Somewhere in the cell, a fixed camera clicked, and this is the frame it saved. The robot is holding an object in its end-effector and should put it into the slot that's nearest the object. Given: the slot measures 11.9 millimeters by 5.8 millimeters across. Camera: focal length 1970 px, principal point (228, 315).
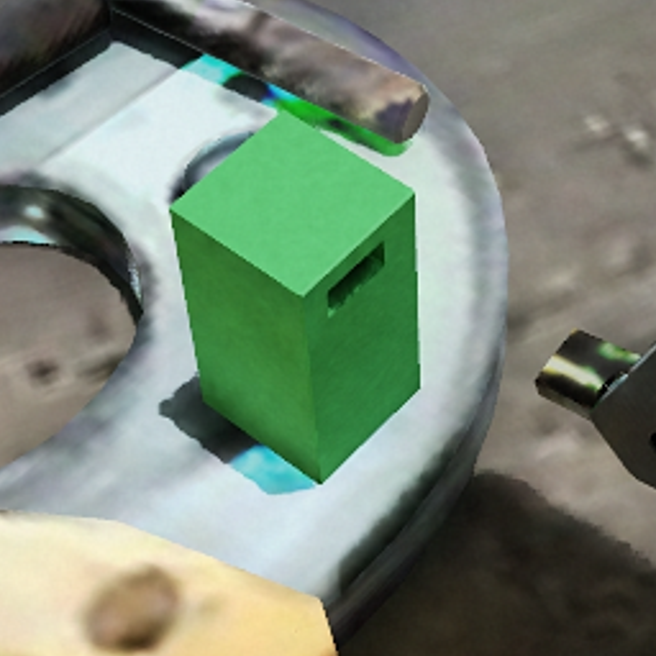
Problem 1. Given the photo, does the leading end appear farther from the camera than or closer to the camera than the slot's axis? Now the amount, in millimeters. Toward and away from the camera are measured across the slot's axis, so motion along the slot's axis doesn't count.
Farther, 0.3 mm
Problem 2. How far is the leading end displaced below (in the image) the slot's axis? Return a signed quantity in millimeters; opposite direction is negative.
-5.3
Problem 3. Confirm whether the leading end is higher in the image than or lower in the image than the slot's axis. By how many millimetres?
Higher, 5.3 mm
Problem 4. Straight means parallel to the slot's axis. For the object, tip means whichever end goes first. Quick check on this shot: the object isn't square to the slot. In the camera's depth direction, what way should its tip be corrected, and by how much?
Toward the camera, 7°
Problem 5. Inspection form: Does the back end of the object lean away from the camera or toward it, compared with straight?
The back end leans 7° toward the camera.
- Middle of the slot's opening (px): (356, 279)
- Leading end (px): (556, 360)
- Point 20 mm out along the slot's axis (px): (469, 353)
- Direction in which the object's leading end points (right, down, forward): [-0.72, -0.37, 0.58]
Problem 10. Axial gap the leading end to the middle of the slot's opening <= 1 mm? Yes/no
No
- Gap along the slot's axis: 30.6 mm
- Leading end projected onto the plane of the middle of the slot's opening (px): (377, 247)
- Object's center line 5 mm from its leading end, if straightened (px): (587, 380)
